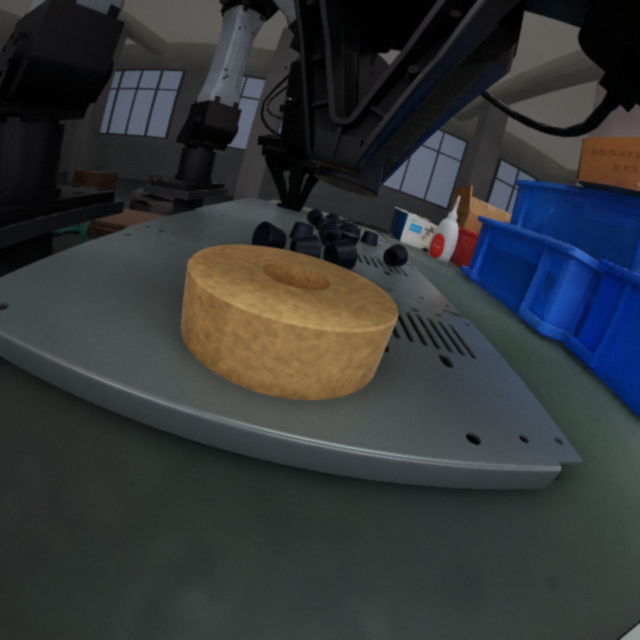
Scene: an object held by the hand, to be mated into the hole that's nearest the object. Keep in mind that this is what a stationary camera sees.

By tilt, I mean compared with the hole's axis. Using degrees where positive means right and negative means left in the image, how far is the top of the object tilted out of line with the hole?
3°

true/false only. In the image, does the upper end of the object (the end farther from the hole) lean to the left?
false

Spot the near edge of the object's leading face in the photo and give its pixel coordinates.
(348, 182)

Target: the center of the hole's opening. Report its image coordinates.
(296, 276)

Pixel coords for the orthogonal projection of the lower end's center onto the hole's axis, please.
(323, 179)

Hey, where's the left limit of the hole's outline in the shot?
(262, 267)

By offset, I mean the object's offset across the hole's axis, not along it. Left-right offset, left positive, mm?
-6 mm

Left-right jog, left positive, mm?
6 mm

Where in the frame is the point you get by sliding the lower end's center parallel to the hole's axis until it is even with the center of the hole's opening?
(318, 279)

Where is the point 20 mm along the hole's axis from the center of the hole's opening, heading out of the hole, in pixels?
(315, 206)

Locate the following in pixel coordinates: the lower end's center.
(345, 186)

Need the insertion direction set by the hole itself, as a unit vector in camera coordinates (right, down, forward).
[-0.27, 0.88, 0.39]

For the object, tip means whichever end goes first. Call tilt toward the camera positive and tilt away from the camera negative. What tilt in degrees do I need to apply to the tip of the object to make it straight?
-7°

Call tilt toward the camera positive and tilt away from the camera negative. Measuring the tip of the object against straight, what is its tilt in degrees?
+7°

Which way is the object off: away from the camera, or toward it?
away

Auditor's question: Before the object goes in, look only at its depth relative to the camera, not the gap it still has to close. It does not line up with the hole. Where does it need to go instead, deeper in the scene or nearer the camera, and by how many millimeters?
Nearer the camera, 3 mm

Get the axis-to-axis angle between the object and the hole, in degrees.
7 deg

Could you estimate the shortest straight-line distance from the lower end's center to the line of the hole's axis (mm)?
7 mm
